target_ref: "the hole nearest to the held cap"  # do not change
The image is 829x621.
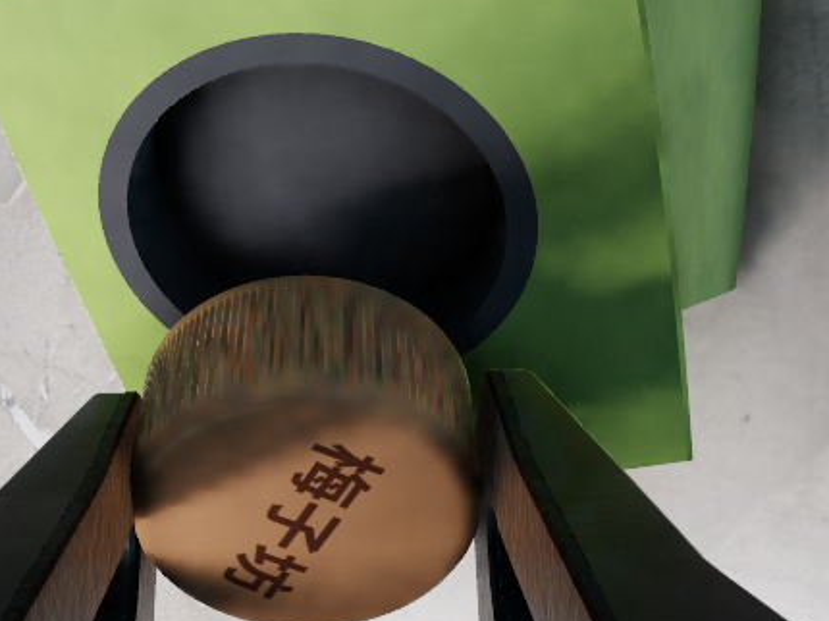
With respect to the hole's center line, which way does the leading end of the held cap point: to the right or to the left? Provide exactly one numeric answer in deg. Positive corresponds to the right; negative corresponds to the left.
-6.0

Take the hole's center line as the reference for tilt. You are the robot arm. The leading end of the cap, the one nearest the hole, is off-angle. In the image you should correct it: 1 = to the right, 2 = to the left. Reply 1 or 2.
1

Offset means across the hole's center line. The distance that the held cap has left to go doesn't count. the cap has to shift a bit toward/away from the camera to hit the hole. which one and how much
toward, 17.3 mm

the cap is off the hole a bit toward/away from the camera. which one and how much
away, 17.3 mm

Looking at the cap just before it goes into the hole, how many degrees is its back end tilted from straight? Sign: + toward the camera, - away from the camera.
+7.6°

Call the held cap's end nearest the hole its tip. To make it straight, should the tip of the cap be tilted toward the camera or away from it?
The tip should be tilted 7.6° toward the camera.

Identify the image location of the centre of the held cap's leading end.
[306, 408]

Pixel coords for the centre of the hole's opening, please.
[313, 231]

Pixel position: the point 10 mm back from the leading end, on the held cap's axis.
[304, 483]

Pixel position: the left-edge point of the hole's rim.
[127, 192]

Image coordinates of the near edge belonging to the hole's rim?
[345, 67]

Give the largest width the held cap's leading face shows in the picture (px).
325 px

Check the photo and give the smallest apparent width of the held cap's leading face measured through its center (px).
247 px

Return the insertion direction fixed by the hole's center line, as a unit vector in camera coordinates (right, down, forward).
[0.14, -0.49, 0.86]

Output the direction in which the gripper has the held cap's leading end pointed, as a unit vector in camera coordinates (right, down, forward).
[0.02, -0.39, 0.92]

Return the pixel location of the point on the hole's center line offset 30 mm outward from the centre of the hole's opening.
[251, 504]

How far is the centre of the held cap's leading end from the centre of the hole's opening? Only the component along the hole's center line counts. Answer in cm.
0.43 cm

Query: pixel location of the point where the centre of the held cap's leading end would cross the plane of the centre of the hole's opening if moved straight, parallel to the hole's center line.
[313, 376]

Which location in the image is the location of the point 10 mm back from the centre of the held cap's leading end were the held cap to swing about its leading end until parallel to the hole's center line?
[290, 491]
